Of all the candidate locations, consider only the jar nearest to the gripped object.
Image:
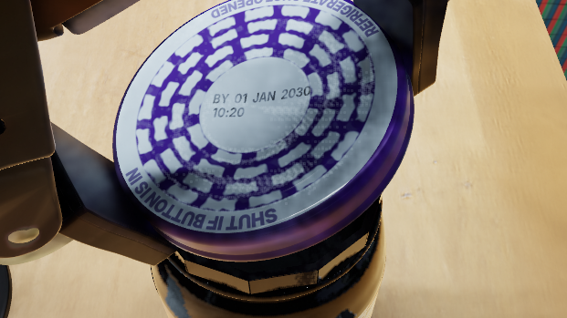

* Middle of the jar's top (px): (267, 172)
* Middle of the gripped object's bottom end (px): (265, 122)
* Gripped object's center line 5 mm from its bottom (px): (257, 109)
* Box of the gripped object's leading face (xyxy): [129, 11, 414, 262]
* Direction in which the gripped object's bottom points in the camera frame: [0.22, 0.46, 0.86]
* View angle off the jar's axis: 37°
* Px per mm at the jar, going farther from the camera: 3.1
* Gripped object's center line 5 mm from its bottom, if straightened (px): (264, 106)
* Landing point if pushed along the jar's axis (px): (268, 172)
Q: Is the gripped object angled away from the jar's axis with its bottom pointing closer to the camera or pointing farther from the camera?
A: Farther
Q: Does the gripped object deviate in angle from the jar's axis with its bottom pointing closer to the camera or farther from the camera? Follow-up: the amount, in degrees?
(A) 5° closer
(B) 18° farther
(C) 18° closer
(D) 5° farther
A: D
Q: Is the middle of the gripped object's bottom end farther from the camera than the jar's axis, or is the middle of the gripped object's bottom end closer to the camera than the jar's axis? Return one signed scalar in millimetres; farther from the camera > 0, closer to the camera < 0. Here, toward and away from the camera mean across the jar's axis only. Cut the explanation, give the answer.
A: -0.2
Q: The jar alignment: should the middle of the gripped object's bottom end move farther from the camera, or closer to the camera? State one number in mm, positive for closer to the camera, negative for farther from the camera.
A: -0.2
